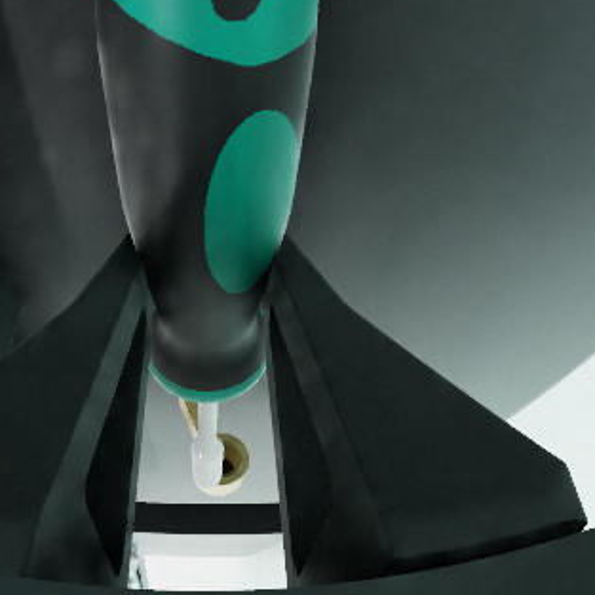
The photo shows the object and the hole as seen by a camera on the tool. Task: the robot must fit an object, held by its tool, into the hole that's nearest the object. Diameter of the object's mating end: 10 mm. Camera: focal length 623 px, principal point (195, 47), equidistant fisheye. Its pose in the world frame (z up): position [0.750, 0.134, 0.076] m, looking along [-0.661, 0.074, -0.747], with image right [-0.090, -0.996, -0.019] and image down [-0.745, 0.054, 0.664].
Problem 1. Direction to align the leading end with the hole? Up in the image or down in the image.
Up

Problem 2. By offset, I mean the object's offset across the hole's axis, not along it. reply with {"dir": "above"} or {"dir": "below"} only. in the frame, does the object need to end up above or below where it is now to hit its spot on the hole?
{"dir": "above"}

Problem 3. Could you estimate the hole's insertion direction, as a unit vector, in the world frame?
[-1.00, 0.08, 0.00]

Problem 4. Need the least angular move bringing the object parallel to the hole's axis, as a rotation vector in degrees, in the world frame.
[-1, -7, 0]
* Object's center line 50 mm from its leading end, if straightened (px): (207, 449)
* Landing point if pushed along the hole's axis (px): (207, 477)
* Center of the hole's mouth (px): (220, 459)

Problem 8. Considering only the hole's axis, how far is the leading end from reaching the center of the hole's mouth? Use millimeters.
Hard to tell when looking along the axis: about 0 to 8 mm. A look from the side would settle it.

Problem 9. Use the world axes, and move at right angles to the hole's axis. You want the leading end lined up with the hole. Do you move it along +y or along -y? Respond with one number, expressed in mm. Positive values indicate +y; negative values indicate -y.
-4.7
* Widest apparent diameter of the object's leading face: 28 px
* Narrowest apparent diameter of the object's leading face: 25 px
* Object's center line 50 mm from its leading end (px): (207, 430)

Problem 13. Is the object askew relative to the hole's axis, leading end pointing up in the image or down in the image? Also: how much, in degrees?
Down, 7°

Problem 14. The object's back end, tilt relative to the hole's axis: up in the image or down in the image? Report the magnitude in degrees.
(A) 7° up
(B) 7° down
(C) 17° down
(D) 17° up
A
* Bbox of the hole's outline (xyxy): [203, 443, 237, 474]
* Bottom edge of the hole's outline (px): (220, 474)
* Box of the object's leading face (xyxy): [192, 463, 221, 488]
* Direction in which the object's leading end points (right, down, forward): [0.01, 0.82, 0.57]
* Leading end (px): (207, 475)

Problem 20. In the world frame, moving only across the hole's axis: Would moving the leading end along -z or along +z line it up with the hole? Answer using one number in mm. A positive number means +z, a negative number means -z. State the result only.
-7.1
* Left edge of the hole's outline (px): (203, 459)
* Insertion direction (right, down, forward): [0.01, 0.75, 0.66]
